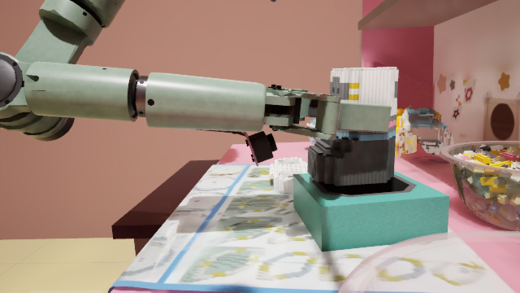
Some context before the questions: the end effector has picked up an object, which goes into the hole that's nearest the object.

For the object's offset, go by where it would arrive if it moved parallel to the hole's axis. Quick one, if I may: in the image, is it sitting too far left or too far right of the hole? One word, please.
left
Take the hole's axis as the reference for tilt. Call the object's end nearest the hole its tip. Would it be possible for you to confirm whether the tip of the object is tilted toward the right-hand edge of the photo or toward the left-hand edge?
It is tilted toward the left-hand edge.
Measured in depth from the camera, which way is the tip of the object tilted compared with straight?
Away from the camera
